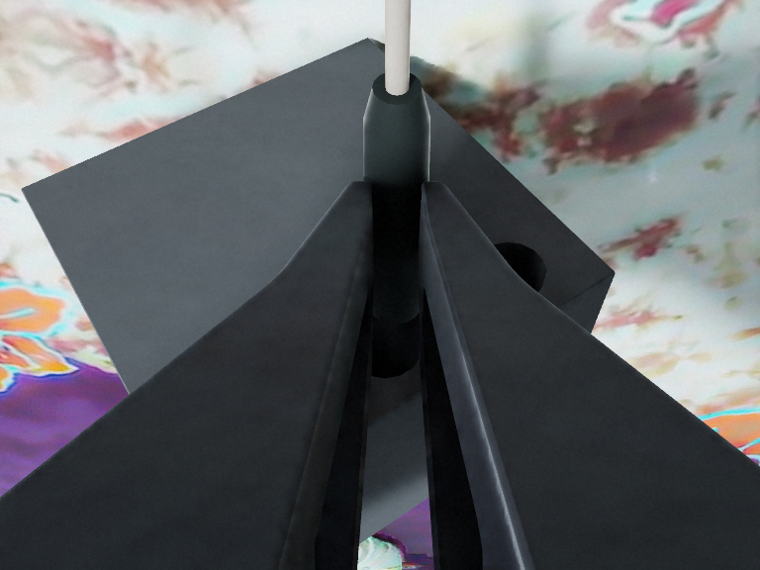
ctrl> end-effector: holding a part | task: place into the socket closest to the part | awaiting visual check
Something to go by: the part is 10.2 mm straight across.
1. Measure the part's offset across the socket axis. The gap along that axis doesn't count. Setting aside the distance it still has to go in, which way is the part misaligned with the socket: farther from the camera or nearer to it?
Farther
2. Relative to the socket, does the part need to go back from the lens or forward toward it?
Forward toward the lens, 6.2 mm.
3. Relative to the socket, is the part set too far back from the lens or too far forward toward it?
Too far back from the lens, 6.2 mm.
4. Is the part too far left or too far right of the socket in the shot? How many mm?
Right, 1.8 mm
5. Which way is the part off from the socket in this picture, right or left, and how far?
Right, 1.8 mm
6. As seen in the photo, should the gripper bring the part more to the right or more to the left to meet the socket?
It should bring it more to the left.
